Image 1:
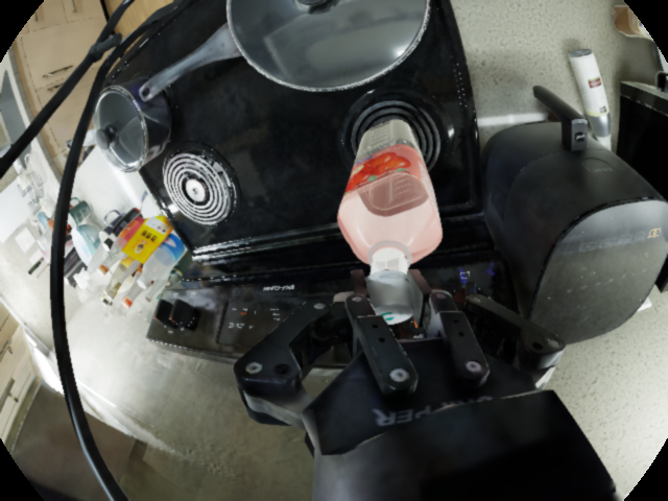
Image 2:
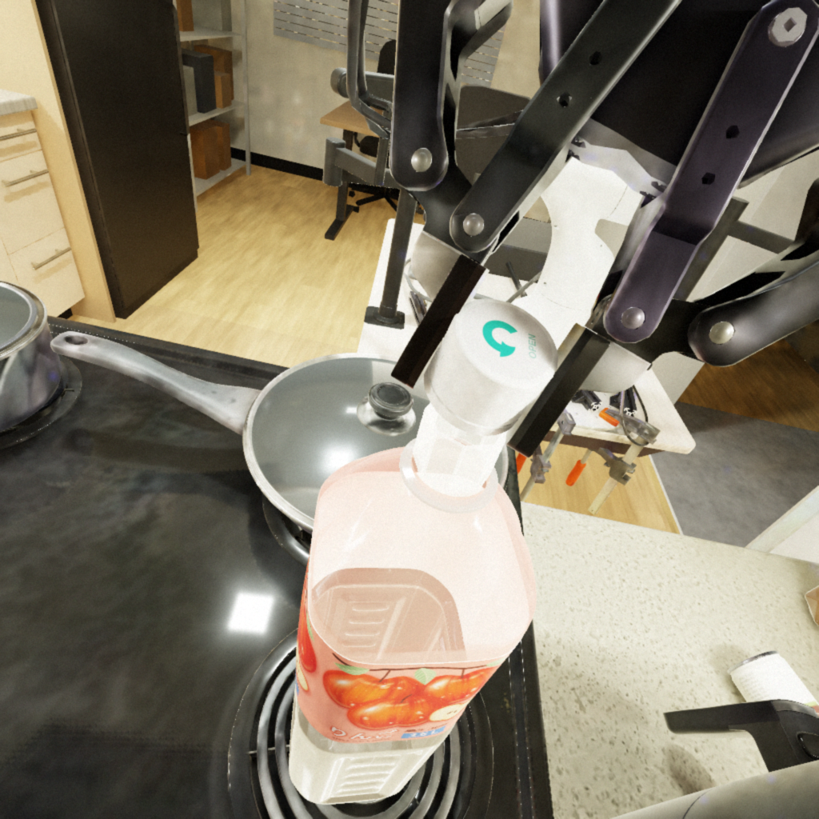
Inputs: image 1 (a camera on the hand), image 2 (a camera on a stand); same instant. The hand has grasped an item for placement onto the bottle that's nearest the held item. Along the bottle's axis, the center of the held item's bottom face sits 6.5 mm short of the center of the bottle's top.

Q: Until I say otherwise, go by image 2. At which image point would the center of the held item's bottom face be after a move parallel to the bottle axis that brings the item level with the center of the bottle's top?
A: [467, 406]
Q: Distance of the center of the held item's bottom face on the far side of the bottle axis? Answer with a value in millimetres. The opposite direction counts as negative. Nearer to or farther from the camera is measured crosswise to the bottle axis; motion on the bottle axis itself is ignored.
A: 5.4
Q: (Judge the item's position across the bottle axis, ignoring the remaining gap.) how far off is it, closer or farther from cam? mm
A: farther, 5.4 mm
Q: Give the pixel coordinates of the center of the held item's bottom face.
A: [473, 390]
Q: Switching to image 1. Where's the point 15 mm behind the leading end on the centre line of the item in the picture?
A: [388, 304]
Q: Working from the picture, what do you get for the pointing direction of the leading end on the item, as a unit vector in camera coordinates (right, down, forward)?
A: [0.00, -0.78, 0.62]
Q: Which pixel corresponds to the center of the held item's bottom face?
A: [385, 283]
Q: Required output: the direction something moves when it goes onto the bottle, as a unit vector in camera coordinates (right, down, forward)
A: [0.19, -0.65, 0.74]
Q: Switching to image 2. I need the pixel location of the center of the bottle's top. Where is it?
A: [467, 418]
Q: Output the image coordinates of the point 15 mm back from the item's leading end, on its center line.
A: [494, 358]
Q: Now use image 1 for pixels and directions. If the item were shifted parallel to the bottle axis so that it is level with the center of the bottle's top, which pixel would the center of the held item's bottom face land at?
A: [386, 275]
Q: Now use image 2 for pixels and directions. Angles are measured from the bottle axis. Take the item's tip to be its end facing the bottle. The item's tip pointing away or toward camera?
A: away
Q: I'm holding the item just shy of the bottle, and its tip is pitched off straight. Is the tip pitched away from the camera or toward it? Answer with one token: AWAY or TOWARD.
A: AWAY
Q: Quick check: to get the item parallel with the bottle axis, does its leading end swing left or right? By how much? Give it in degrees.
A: right, 10°
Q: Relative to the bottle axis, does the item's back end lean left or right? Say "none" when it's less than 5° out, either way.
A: right
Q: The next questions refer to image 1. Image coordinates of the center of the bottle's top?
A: [388, 281]
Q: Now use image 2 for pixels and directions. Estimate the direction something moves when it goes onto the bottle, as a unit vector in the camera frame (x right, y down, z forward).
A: [-0.19, 0.74, 0.65]
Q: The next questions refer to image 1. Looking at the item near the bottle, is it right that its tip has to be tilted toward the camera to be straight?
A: No
